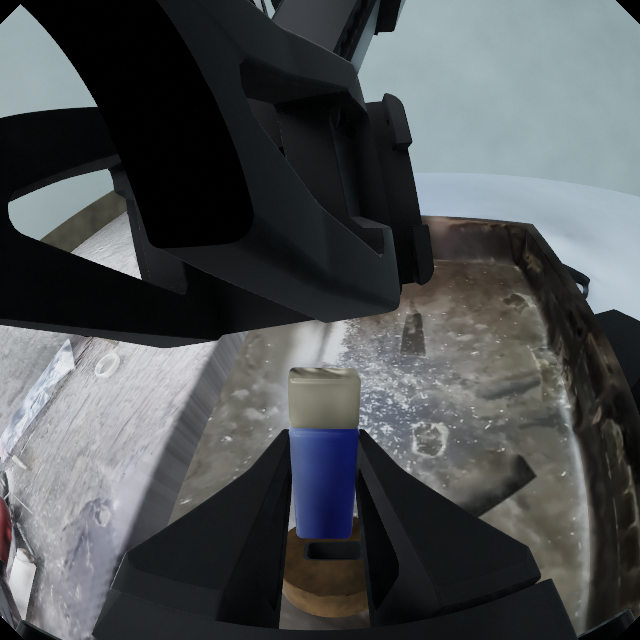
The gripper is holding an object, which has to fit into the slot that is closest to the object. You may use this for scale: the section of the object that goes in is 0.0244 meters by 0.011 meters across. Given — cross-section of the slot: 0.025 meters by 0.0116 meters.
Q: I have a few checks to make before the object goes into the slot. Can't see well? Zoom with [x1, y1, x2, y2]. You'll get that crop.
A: [220, 330, 470, 580]
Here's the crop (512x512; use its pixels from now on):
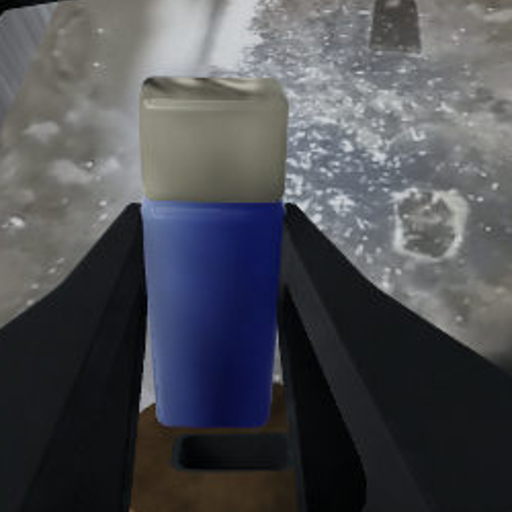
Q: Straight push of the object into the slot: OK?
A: Not yet. Tilt the object's tail end 4 degrees left and 9 degrees away from the camera, pivoting on its leading end. Twist it 3 degrees clockwise, as seen from its tail end. Move the object 4 mm right and 1 mm towards the camera. Then push it straight in.
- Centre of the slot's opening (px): [233, 452]
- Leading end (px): [212, 414]
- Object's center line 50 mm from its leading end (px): [217, 240]
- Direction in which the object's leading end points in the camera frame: [-0.01, 0.98, 0.20]
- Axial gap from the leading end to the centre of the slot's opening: 13 mm
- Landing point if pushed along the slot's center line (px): [216, 450]
